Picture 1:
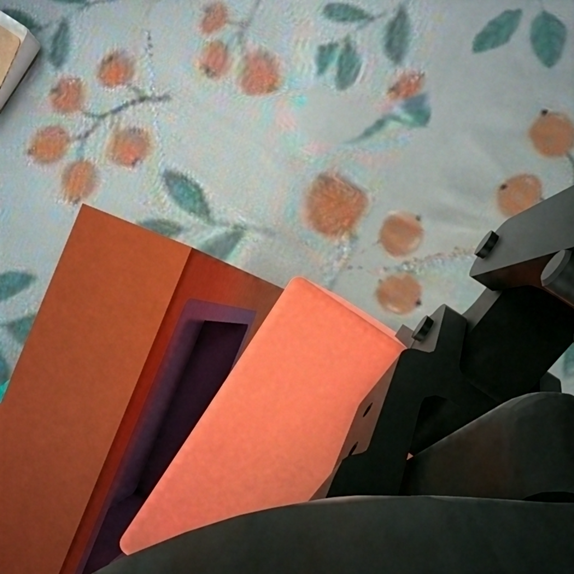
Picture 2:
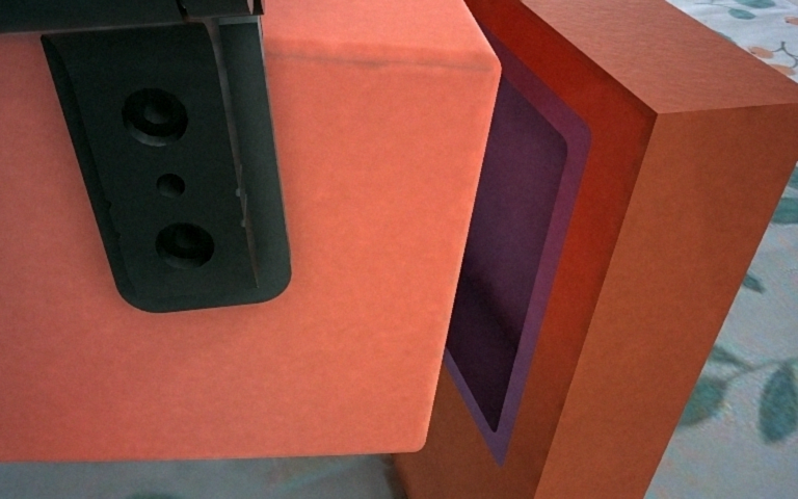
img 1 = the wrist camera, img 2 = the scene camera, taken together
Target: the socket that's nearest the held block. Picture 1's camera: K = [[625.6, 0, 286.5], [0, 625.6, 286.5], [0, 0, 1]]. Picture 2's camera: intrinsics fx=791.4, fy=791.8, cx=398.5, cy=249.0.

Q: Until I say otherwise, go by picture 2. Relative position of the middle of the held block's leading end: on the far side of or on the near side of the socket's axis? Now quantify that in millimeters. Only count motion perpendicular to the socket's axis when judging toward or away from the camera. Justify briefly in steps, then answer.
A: Picture 2: leading end at (423, 169), socket at (454, 204)
Picture 1: leading end at (244, 394), socket at (178, 432)
Let g be the gap along the axis, d the offset away from picture 2's camera, and s the offset downward in picture 2
s ≈ -7.5 mm
In picture 2 it looks 4.7 mm out along the axis: 0.92 g + 0.39 d + 0.01 s = 4.7
In picture 1 it looks -16.1 mm across the axis (down is positive): 0.64 d - 0.77 s = -16.1
Solving: g = 19.7 mm, d = -34.2 mm
Answer: 34.2 mm to the near side
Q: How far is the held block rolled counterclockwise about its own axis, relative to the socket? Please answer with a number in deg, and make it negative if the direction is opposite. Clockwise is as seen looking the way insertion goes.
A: 1
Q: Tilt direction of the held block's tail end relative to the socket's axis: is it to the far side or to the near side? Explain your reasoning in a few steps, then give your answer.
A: If it were straight, the held block would be seen about 69° from end-on
It's seen about 79° from end-on
Its tail end leans 79 - 69 = 10° to the far side, so its leading end points to the near side
Answer: Far side
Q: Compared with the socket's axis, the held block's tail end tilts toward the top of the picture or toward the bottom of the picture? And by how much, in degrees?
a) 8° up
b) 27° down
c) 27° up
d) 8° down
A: a
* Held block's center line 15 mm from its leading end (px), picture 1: (289, 427)
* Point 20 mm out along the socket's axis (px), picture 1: (235, 459)
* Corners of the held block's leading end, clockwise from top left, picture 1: (292, 272), (333, 292), (212, 473), (112, 545)
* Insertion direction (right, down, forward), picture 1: [-0.91, -0.37, 0.18]
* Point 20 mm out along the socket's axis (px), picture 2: (370, 214)
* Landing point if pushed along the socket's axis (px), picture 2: (521, 160)
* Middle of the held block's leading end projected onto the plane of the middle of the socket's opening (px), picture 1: (180, 366)
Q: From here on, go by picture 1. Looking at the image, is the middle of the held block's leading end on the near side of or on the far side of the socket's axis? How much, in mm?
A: 30.1 mm to the near side
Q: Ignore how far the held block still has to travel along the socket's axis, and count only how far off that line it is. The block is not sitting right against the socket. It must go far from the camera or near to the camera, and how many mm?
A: Far from the camera, by 30.1 mm.
